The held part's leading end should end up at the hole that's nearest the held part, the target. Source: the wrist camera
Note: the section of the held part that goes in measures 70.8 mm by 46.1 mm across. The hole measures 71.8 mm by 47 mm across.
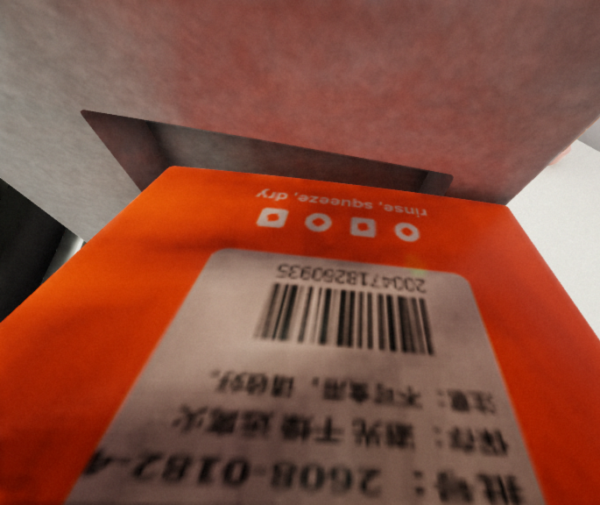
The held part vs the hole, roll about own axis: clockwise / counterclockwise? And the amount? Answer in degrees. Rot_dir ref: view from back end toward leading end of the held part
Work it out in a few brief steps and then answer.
Across its leading end, its midline runs from (214, 235) to (453, 264)
Matched to the hole, that would run from (212, 232) to (451, 267)
So it's rolled about 2° counterclockwise
Final answer: 2° counterclockwise

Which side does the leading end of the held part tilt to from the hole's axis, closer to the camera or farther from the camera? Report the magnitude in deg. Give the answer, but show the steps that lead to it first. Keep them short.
If it were straight, the held part would be seen about 53° from end-on
It's seen about 51° from end-on
Its back end leans 53 - 51 = 2° closer to the camera, so its leading end points farther from the camera
Final answer: 2° farther

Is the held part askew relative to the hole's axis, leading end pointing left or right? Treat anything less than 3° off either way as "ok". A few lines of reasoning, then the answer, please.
Leading end at (337, 250)
30 mm back along its center line: (328, 366)
If it were straight, that would be at (328, 366)
The difference has a component of 0.6 px left
At about 4.86 px/mm, that's 0.6 / 4.86 = 0.1 mm
Its back end leans asin(0.1 / 30) = 0° that way
Final answer: ok

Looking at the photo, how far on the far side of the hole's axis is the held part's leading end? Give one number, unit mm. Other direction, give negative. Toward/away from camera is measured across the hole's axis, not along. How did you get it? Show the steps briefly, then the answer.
Leading end at (337, 250), hole at (287, 227)
Gap along the axis ≈ 2.6 mm
Pushed straight in, it lands at (338, 243)
Its miss has a component of 6.2 px farther from the camera
Scale that way ≈ 2.24 px/mm
Offset = 6.2 / 2.24 = 2.8 mm
Final answer: 2.8

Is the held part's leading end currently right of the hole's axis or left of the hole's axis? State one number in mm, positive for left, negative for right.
-15.1

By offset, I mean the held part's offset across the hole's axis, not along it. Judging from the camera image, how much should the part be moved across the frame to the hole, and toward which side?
15.1 mm toward the left
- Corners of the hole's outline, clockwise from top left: (75, 105), (460, 176), (383, 283), (189, 257)
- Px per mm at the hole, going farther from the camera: 2.4
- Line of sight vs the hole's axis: 49°
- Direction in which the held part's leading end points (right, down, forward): [0.06, -0.78, 0.62]
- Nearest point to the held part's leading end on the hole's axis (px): (285, 234)
